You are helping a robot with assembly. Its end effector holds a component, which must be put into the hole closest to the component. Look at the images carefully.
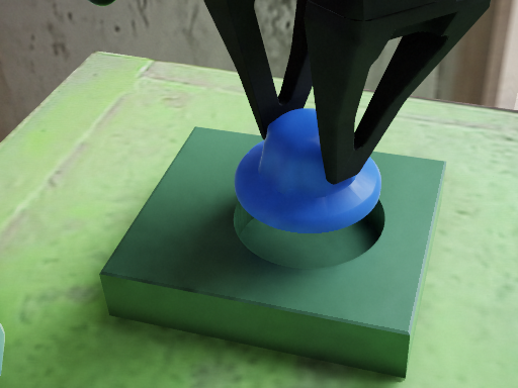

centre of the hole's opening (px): (308, 215)
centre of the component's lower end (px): (307, 183)
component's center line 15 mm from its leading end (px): (308, 152)
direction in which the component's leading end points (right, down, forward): [0.02, 0.76, 0.65]
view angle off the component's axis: 50°
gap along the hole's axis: 16.3 mm
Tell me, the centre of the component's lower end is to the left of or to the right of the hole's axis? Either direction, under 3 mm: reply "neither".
neither
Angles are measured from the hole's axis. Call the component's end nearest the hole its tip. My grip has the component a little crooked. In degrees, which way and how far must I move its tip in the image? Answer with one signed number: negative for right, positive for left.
-2°
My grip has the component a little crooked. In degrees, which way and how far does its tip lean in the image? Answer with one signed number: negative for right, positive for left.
2°
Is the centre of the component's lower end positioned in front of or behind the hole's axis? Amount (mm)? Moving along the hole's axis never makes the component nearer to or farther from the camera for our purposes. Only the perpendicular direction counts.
behind, 0.1 mm
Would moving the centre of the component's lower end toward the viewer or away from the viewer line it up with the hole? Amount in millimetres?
toward, 0.1 mm
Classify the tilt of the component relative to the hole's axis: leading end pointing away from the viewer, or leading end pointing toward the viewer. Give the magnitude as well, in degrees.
away, 1°
